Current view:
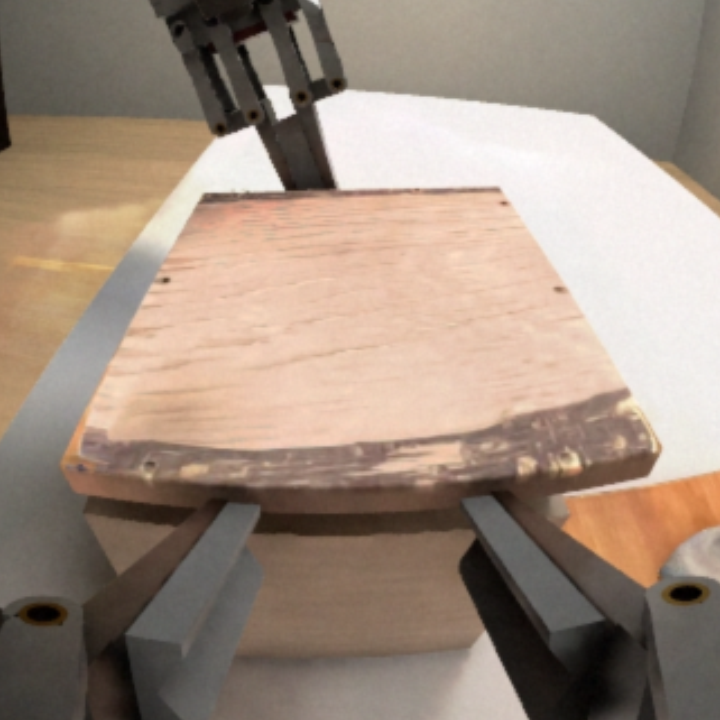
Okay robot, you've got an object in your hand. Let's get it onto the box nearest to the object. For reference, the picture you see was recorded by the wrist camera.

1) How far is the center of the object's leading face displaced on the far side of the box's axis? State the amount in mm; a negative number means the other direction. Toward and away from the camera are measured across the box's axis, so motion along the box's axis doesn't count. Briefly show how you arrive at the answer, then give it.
Leading end at (356, 311), box at (326, 349)
Gap along the axis ≈ 26.8 mm
Pushed straight on, it lands at (351, 366)
Its miss has a component of 15.4 px towards the camera
Scale that way ≈ 1.68 px/mm
Offset = 15.4 / 1.68 = 9.2 mm
Final answer: -9.2
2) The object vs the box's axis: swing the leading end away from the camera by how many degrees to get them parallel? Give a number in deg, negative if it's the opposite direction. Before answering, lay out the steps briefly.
Leading end at (356, 311)
10 mm back along its center line: (356, 287)
If it were straight, that would be at (358, 288)
The difference has a component of 0.2 px away from the camera
At about 1.61 px/mm, that's 0.2 / 1.61 = 0.1 mm
Its tail end leans asin(0.1 / 10) = 1° that way, so its leading end points towards the camera
Final answer: +1
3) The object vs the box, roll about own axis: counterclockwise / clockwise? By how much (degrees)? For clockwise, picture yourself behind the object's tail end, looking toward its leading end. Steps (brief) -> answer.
Across its leading end, its midline runs from (156, 311) to (554, 301)
Matched to the box, that would run from (154, 315) to (551, 297)
So it's rolled about 2° clockwise
Final answer: clockwise, 2 deg
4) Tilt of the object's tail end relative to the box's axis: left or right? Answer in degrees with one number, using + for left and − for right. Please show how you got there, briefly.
Leading end at (356, 311)
10 mm back along its center line: (356, 287)
If it were straight, that would be at (358, 288)
The difference has a component of 2.4 px left
At about 2.89 px/mm, that's 2.4 / 2.89 = 0.8 mm
Its tail end leans asin(0.8 / 10) = 5° that way, so its leading end points right
Final answer: +5
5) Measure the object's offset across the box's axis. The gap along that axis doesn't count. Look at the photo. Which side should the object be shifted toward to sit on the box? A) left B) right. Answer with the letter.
A
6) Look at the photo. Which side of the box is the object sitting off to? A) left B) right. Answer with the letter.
B
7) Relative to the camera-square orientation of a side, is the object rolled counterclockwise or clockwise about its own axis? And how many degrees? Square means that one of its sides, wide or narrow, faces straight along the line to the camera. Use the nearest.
counterclockwise, 1 deg
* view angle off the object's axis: 54 deg
